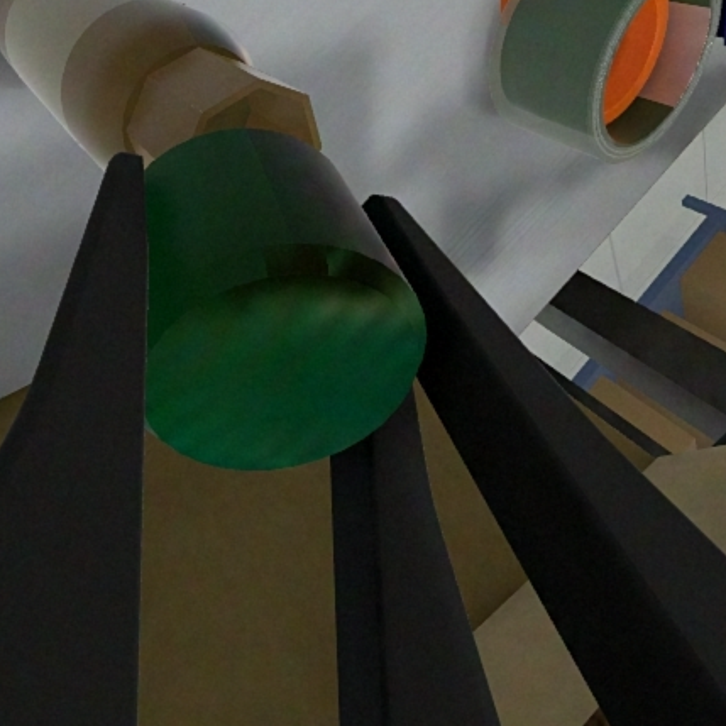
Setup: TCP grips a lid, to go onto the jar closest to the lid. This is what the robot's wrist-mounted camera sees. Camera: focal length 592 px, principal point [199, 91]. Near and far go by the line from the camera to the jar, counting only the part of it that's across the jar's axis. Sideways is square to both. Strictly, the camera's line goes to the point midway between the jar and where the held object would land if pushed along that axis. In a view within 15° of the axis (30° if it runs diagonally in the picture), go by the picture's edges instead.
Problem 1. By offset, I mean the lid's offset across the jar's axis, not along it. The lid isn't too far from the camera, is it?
No, it isn't.
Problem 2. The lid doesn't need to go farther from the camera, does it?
Yes, it does.
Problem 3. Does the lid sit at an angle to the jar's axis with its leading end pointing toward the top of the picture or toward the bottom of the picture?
up
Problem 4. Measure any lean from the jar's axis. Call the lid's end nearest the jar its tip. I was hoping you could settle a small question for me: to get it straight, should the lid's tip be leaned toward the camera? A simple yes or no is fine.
Yes
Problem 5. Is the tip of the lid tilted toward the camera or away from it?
away
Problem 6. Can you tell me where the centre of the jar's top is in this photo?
[254, 162]
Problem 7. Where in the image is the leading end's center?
[237, 230]
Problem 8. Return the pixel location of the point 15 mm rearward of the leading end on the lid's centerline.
[261, 318]
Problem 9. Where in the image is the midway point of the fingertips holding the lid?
[245, 199]
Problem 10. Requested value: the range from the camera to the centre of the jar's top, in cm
9.2 cm
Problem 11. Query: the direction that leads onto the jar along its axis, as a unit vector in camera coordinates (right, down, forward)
[-0.48, -0.31, 0.82]
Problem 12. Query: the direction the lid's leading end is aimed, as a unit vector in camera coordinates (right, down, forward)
[-0.12, -0.44, 0.89]
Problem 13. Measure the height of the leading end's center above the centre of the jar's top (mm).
11
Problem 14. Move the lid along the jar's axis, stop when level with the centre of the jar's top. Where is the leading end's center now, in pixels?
[197, 193]
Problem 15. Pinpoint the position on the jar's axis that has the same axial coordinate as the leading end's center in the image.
[298, 195]
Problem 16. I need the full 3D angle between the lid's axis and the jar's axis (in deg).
22
